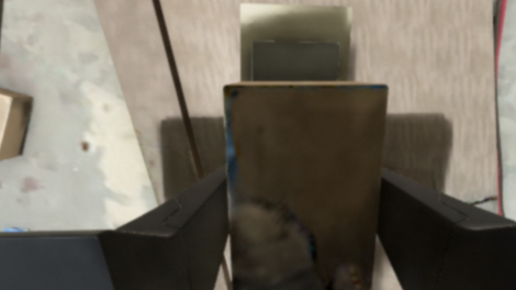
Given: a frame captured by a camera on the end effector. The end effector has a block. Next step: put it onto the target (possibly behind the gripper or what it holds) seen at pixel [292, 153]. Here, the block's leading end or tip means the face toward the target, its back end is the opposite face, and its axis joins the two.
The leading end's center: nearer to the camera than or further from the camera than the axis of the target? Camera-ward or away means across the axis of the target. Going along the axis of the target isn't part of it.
further

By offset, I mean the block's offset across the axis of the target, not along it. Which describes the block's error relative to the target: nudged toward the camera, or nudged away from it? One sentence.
It's nudged away from the camera.

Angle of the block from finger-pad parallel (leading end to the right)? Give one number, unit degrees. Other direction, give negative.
1

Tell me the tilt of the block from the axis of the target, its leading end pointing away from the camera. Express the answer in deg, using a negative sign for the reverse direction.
-1

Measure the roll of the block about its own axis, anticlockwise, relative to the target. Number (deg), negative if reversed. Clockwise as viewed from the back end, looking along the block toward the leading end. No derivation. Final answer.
1
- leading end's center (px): [296, 166]
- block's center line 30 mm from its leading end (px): [302, 194]
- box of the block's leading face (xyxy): [238, 81, 354, 241]
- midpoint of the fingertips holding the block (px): [293, 175]
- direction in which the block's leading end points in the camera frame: [-0.02, -0.21, 0.98]
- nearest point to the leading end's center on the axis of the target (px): [293, 160]
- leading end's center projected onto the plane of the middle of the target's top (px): [294, 159]
